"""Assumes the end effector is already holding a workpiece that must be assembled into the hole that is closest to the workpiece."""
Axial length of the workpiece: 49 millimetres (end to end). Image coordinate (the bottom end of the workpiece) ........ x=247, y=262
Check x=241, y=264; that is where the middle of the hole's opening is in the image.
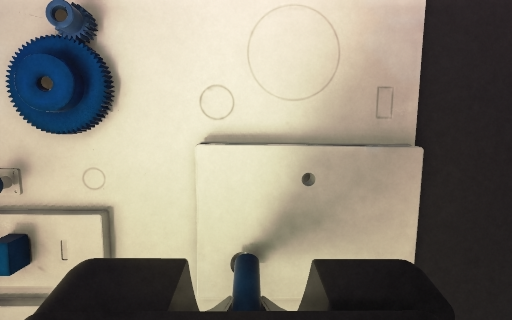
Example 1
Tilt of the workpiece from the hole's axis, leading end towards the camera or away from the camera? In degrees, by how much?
14 deg towards

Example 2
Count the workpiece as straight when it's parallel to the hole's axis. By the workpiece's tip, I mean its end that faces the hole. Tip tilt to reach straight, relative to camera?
14° away from the camera.

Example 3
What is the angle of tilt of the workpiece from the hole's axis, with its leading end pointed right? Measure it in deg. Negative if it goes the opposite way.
+1

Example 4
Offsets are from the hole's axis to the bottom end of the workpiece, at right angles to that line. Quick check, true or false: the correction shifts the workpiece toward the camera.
False

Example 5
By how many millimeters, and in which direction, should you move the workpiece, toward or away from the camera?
4 mm away from the camera
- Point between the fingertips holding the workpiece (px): x=245, y=302
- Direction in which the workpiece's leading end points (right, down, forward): [-0.02, -0.33, 0.94]
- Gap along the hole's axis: 5 mm
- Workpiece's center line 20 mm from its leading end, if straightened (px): x=247, y=279
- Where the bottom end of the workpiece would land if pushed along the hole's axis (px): x=247, y=258
